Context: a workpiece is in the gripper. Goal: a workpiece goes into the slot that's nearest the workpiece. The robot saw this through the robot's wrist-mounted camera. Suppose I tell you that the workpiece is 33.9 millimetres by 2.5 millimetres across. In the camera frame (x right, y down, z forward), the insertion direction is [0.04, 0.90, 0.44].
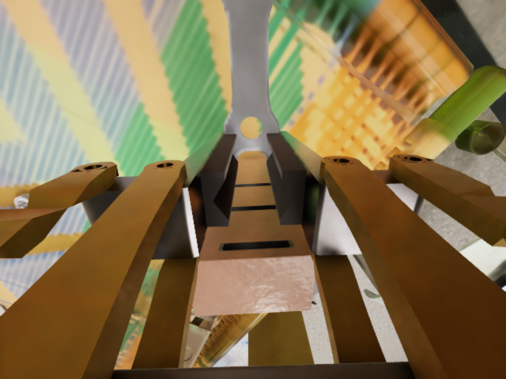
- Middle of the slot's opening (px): x=253, y=208
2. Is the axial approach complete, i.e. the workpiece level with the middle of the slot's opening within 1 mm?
No
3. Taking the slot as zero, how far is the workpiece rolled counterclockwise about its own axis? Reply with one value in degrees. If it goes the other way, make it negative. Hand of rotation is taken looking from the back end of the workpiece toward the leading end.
-2
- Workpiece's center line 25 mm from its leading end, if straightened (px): x=250, y=126
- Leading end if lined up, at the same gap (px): x=252, y=165
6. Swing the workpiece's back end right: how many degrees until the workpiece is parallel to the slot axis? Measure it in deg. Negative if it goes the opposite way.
-1
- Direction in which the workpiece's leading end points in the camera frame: [0.03, 0.86, 0.50]
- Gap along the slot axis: 32.0 mm
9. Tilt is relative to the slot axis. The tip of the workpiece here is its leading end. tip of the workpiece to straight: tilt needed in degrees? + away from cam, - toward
-4°
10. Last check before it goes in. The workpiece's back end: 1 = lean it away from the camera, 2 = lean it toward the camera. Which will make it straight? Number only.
1
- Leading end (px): x=252, y=165
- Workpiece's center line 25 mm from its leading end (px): x=251, y=127
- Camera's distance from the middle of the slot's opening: 15.2 cm
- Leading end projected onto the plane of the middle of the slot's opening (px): x=254, y=208
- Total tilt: 4°
